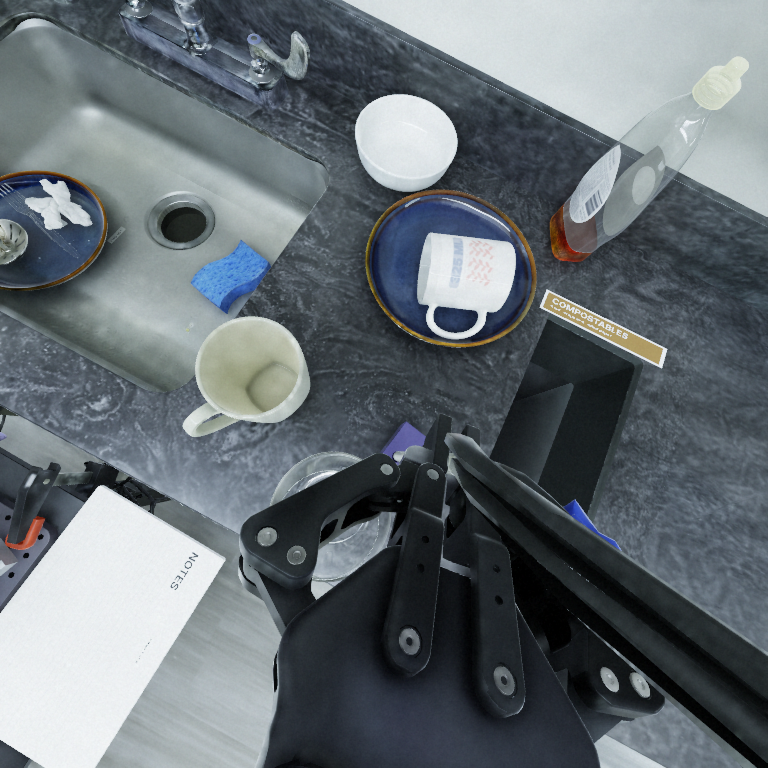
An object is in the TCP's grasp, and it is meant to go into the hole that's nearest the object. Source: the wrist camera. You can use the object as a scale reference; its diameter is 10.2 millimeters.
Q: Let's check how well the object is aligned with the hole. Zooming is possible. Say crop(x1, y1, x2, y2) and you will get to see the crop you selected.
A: crop(360, 390, 460, 490)
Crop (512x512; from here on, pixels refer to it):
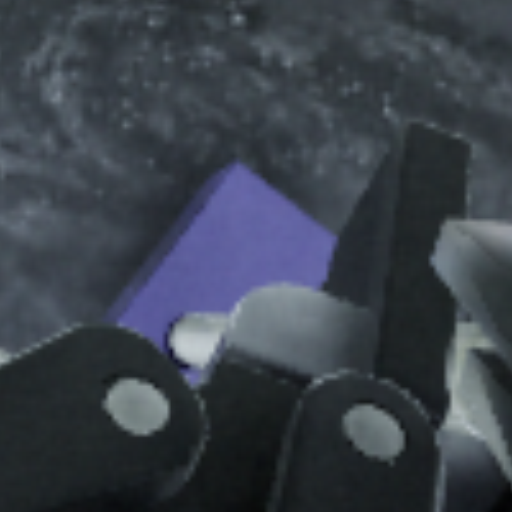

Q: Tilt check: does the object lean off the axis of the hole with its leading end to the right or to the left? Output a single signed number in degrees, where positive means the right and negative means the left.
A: +1

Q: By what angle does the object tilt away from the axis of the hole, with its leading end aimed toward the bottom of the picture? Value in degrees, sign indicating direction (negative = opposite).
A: -1

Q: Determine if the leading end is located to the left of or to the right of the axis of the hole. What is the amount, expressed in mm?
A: left, 0.3 mm

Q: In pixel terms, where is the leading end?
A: (195, 339)

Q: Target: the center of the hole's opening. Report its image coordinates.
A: (193, 342)

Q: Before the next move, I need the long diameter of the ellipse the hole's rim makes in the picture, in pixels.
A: 59 px

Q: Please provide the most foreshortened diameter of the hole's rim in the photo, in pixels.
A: 57 px

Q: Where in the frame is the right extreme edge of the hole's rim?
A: (222, 342)

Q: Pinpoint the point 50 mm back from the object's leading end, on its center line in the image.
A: (231, 344)

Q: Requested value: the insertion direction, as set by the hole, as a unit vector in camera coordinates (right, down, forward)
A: [-0.10, 0.22, 0.97]

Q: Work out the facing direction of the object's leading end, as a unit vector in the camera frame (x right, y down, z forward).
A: [-0.08, 0.20, 0.98]

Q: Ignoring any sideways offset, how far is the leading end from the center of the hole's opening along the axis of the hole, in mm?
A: Unclear when looking along the axis: about 0 to 14 mm. A side view would settle it.

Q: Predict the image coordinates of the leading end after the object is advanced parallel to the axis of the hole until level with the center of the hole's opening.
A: (191, 339)
